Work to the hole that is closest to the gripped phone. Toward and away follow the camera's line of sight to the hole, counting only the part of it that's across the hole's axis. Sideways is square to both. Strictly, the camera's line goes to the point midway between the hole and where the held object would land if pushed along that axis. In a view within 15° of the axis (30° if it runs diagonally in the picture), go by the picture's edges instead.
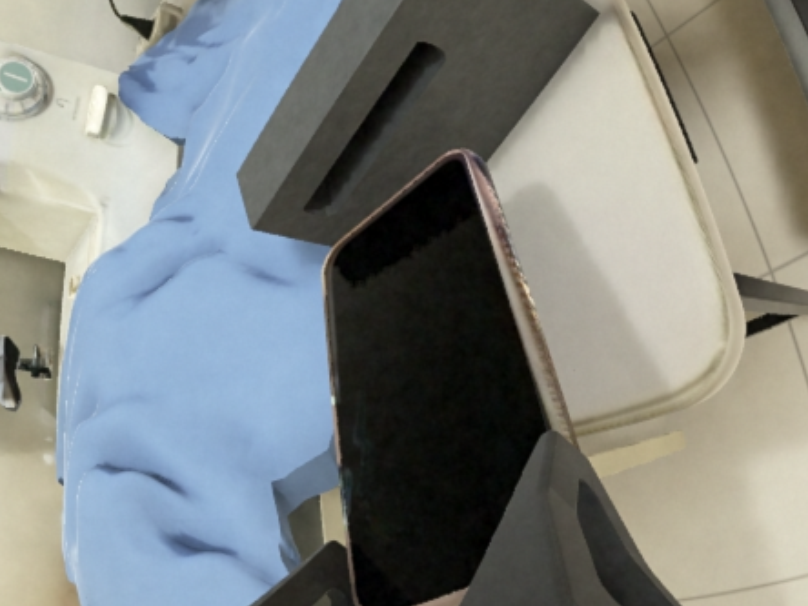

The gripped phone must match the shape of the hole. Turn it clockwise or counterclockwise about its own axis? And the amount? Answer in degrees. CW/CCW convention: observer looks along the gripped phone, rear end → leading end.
Counterclockwise, 10.7 degrees
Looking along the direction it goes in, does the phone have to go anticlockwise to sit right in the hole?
Yes
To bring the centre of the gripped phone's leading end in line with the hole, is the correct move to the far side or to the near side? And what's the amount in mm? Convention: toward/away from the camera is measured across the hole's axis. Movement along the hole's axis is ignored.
Near side, 23.5 mm
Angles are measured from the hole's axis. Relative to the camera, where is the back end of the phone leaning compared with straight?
Toward the camera
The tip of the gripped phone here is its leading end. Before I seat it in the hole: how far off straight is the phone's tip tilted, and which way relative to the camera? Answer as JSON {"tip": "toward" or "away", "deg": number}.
{"tip": "away", "deg": 9.3}
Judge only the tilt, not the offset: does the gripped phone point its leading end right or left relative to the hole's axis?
Right
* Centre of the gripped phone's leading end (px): [396, 204]
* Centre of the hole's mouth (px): [372, 136]
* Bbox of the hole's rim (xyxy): [303, 43, 445, 215]
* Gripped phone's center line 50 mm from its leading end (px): [413, 302]
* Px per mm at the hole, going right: 2.6
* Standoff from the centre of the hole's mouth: 15.7 mm
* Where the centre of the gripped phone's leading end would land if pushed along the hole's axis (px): [382, 178]
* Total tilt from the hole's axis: 15.1 degrees
